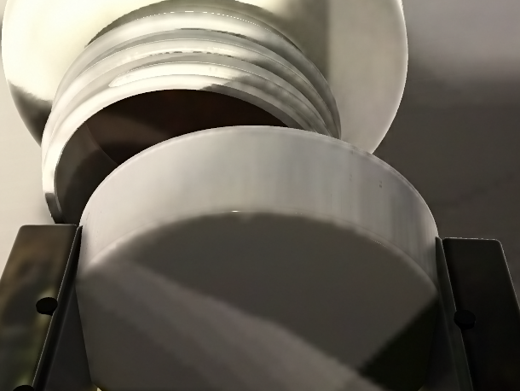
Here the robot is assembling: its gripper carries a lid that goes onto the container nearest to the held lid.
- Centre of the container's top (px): (187, 196)
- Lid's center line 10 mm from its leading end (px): (255, 330)
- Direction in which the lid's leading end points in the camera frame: [0.03, -0.64, 0.77]
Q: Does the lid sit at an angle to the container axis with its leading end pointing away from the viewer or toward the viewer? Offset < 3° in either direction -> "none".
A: Toward
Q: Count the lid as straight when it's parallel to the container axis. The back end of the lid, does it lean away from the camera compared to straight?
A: Yes
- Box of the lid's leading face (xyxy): [78, 123, 437, 362]
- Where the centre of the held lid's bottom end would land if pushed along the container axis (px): (260, 198)
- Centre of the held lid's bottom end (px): (257, 256)
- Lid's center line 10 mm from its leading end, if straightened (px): (255, 326)
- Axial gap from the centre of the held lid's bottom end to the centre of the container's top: 9 mm
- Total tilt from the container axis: 3.8°
